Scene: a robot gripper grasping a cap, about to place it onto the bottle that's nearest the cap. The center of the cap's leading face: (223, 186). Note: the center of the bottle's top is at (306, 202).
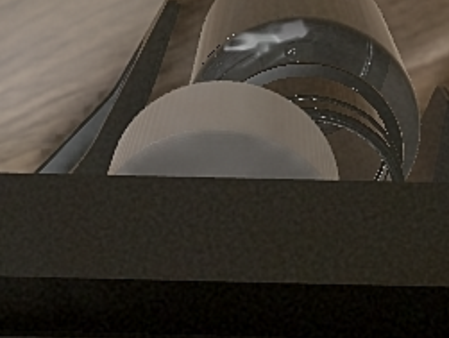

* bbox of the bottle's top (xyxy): [207, 110, 406, 287]
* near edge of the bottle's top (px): (308, 109)
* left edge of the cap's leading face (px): (110, 185)
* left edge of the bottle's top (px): (207, 201)
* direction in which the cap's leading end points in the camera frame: [0.07, -0.34, 0.94]
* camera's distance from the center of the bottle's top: 16.1 cm
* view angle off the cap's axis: 28°
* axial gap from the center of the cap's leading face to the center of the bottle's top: 3 mm
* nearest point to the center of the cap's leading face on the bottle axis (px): (307, 211)
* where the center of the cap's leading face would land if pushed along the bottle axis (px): (224, 177)
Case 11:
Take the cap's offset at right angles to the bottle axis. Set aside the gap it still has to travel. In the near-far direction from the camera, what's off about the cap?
It's too near the camera.
